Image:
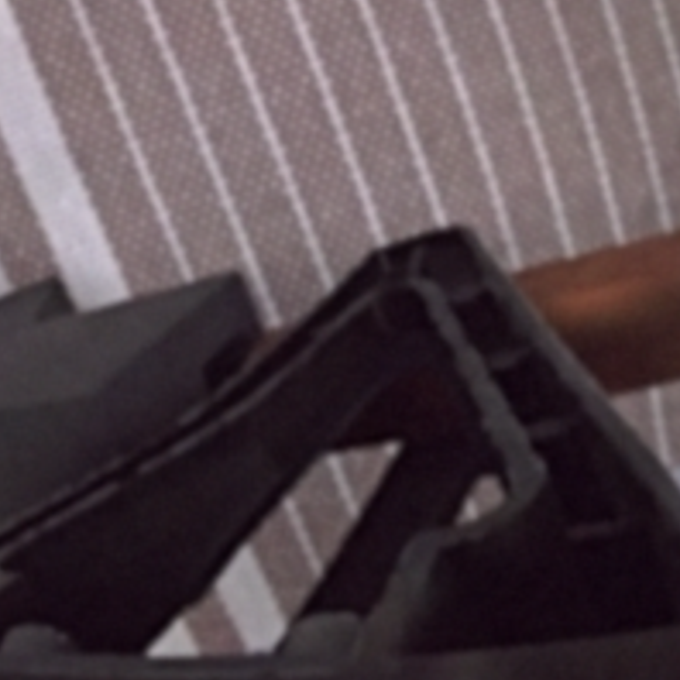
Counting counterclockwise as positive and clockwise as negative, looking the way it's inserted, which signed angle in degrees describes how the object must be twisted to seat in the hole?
-12°
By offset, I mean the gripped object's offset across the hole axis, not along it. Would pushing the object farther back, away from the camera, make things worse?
Yes
